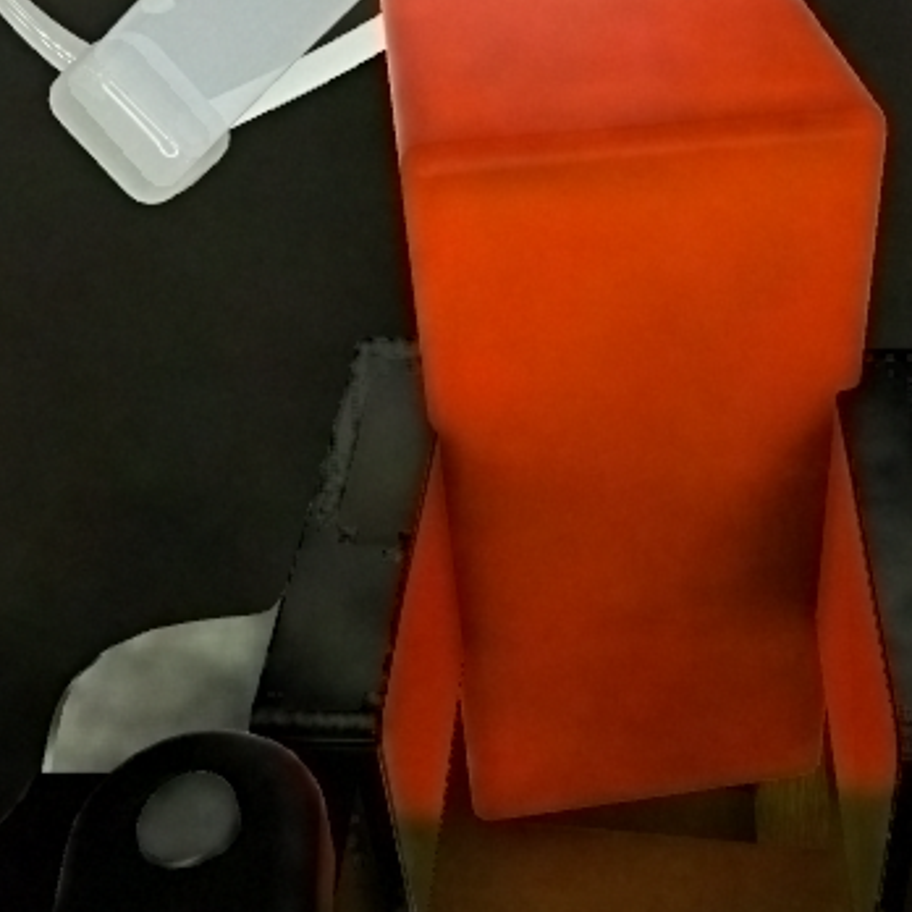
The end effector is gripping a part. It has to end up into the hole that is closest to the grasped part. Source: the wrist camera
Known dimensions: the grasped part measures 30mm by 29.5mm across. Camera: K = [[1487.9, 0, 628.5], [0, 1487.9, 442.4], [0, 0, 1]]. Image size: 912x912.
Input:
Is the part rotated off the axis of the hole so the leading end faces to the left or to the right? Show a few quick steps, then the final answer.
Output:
Leading end at [621, 675]
50 mm back along its center line: [613, 184]
If it were straight, that would be at [705, 193]
The difference has a component of 92.2 px to the left
At about 14.12 px/mm, that's 92.2 / 14.12 = 6.5 mm
Its back end leans asin(6.5 / 50) = 7° that way, so its leading end points to the right
=> right
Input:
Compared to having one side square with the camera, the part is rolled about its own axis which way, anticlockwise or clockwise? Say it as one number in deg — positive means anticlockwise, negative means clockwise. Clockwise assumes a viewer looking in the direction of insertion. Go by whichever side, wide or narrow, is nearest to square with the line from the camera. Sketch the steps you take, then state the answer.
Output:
Across its leading end, its midline runs from [460, 697] to [778, 654]
Square to the camera, that would run from [459, 678] to [782, 672]
So it's rolled about 9° anticlockwise
=> +9
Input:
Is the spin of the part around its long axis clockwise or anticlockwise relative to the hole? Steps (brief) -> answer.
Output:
Across its leading end, its midline runs from [460, 697] to [778, 654]
Matched to the hole, that would run from [460, 673] to [783, 676]
So it's rolled about 11° anticlockwise
=> anticlockwise
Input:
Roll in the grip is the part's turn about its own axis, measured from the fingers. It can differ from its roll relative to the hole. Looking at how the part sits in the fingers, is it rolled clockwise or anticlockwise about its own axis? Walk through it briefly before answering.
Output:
Across its leading end, its midline runs from [460, 697] to [778, 654]
Square in the fingers, that would run from [460, 674] to [783, 676]
So it's rolled about 11° anticlockwise
=> anticlockwise
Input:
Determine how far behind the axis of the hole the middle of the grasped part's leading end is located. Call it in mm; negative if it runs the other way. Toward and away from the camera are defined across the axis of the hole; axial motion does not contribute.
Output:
-0.6
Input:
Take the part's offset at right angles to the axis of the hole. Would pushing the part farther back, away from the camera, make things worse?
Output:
No
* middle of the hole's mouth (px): [658, 696]
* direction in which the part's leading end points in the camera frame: [0.01, 0.79, 0.61]
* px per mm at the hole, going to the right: 10.8
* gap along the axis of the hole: 2.5 mm
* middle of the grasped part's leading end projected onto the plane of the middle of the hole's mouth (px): [618, 694]
